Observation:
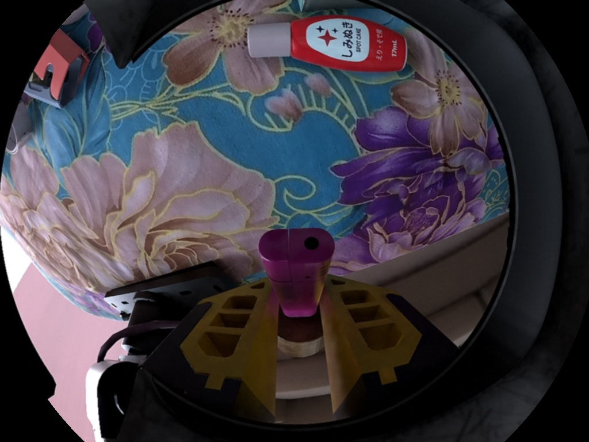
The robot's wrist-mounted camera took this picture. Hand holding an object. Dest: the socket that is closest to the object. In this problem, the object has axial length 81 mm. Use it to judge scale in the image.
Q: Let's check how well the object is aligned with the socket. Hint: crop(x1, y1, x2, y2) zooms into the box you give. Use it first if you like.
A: crop(220, 200, 390, 370)
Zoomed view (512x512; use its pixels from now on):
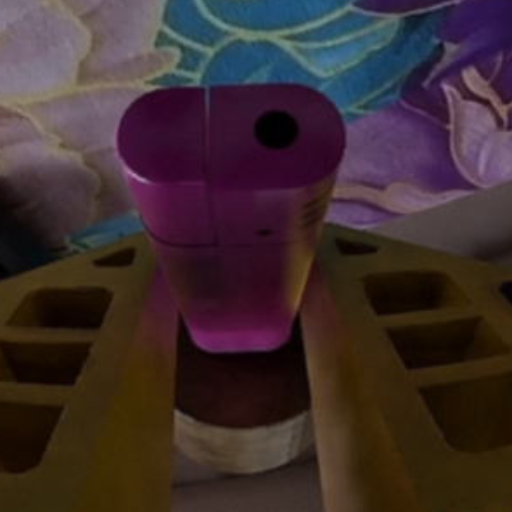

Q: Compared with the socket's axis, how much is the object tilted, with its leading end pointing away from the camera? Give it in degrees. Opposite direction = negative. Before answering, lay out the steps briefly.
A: If it were straight, the object would be seen about 28° from end-on
It's seen about 12° from end-on
Its back end leans 28 - 12 = 16° nearer to the camera, so its leading end points further from the camera
=> 16
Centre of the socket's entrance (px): [240, 332]
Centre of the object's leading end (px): [240, 327]
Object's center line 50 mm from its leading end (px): [235, 248]
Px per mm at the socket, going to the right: 4.9
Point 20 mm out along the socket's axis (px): [238, 282]
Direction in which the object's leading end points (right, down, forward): [0.03, 0.58, 0.81]
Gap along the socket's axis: 3.0 mm
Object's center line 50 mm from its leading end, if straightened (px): [234, 159]
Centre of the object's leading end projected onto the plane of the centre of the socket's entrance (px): [240, 333]
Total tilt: 16°
